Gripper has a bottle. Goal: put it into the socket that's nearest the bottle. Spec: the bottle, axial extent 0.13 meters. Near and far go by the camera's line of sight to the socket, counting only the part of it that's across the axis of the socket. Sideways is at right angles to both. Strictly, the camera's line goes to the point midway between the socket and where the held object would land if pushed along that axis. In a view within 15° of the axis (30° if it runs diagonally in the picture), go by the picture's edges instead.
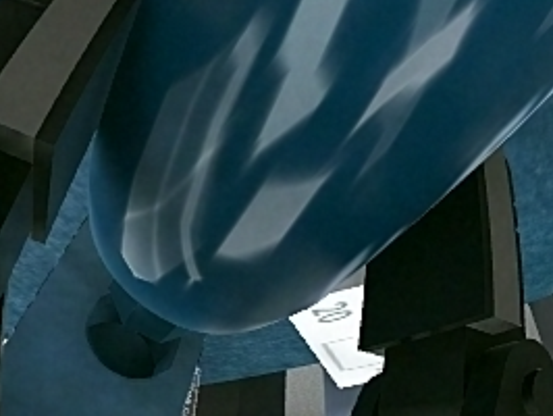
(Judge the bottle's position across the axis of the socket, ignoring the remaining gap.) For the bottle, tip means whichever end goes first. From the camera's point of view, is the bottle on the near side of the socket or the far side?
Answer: The far side.
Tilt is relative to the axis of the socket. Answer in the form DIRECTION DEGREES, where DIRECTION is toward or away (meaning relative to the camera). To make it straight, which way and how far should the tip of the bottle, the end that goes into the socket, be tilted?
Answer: toward 8
